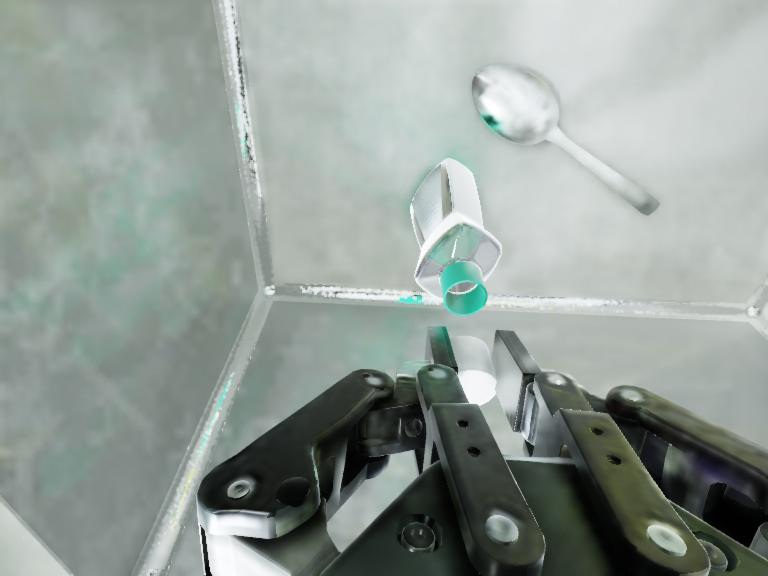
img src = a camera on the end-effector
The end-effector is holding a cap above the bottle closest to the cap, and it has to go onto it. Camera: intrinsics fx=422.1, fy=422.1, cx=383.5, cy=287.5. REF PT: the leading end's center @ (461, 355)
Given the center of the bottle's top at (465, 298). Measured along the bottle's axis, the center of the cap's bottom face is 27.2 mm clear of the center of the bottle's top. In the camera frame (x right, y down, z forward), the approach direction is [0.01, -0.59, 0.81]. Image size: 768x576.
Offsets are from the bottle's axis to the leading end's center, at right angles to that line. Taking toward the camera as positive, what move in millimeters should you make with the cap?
7.8 mm
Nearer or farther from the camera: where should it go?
nearer
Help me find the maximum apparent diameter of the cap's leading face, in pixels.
57 px
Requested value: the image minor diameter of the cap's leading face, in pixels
38 px
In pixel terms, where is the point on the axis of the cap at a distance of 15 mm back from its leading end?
(466, 384)
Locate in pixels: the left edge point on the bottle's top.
(443, 302)
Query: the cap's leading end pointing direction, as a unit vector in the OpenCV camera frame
[-0.01, -0.61, 0.79]
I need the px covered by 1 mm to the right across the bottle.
2.2
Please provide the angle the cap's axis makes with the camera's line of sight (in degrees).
48°
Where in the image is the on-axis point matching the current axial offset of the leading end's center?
(474, 339)
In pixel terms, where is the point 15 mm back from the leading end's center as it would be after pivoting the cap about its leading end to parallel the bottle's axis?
(466, 383)
